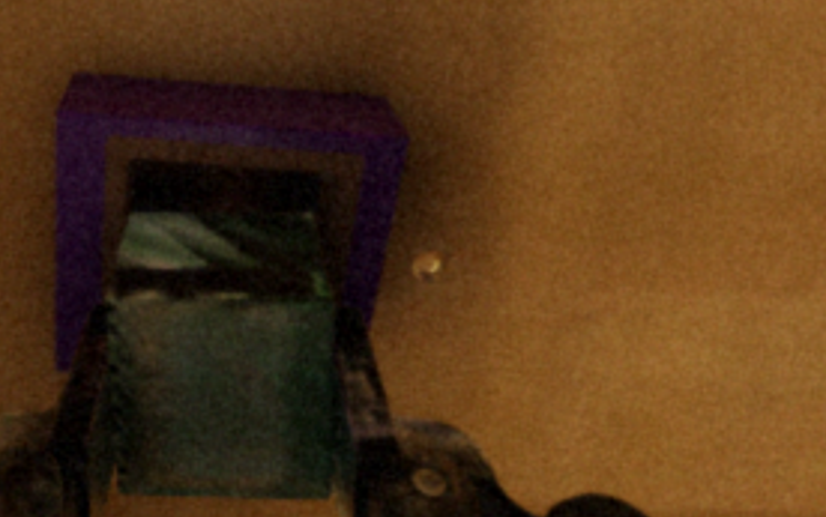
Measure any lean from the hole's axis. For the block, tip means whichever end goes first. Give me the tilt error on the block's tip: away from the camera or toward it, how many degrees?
Away from the camera, 6.9°
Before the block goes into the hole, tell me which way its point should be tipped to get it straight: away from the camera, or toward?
Toward
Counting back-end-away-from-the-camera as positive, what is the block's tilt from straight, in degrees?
-6.9 degrees
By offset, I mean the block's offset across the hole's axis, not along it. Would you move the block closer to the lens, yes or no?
Yes
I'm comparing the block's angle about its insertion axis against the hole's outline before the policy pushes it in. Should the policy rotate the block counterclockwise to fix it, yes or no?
No.
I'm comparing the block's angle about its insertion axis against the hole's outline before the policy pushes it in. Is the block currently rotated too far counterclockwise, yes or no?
Yes.
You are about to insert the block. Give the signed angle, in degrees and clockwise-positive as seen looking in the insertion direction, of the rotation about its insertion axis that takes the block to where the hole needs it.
+5.8°
